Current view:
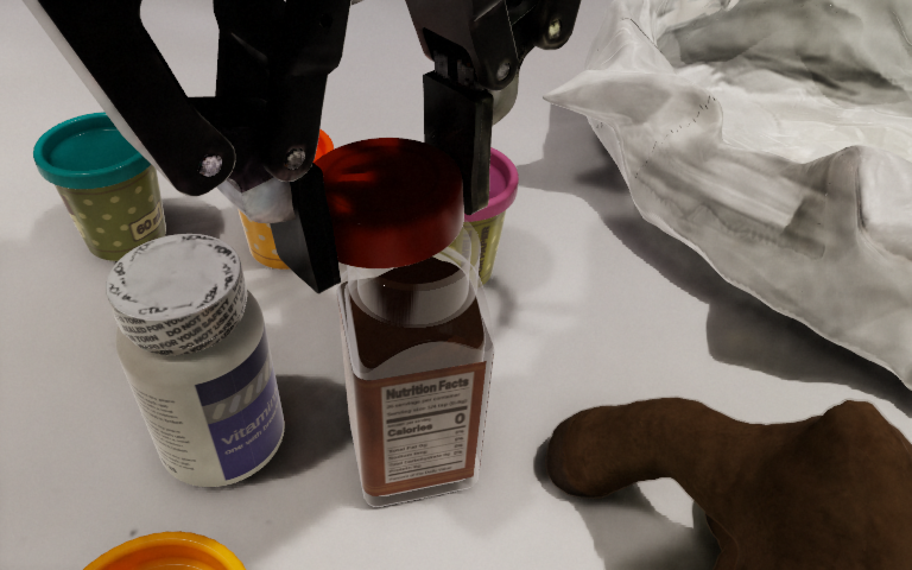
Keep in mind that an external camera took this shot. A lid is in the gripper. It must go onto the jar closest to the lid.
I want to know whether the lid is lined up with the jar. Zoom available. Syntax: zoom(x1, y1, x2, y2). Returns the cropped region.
zoom(240, 20, 570, 350)
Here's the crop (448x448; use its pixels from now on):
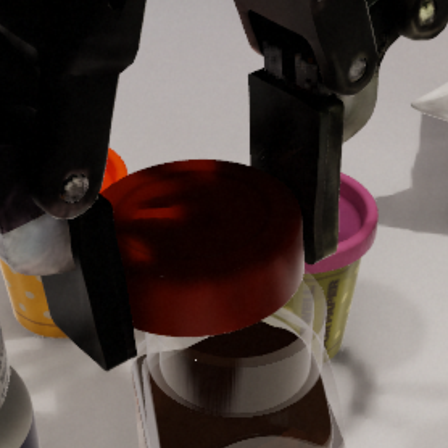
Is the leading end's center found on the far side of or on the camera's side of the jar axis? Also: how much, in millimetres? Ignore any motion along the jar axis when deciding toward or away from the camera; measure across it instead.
far side, 5.0 mm
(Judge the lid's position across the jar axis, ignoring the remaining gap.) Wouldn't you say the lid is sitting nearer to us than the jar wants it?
No
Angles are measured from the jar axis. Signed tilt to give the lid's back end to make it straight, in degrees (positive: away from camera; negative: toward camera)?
-3°
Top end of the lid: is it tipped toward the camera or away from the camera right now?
away
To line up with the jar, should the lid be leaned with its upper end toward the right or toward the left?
Its upper end should be leaned toward the right.
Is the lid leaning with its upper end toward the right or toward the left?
Its upper end is leaning toward the left.
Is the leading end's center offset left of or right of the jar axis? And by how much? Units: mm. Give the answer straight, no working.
left, 7.7 mm
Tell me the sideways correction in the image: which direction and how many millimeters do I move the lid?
Right, 7.7 mm
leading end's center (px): (198, 269)
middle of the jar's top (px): (235, 301)
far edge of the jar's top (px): (233, 245)
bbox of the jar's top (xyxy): [143, 245, 327, 366]
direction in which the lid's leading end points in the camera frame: [0.02, 0.75, 0.66]
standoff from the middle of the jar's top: 4.7 mm
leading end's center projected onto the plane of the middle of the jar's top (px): (198, 286)
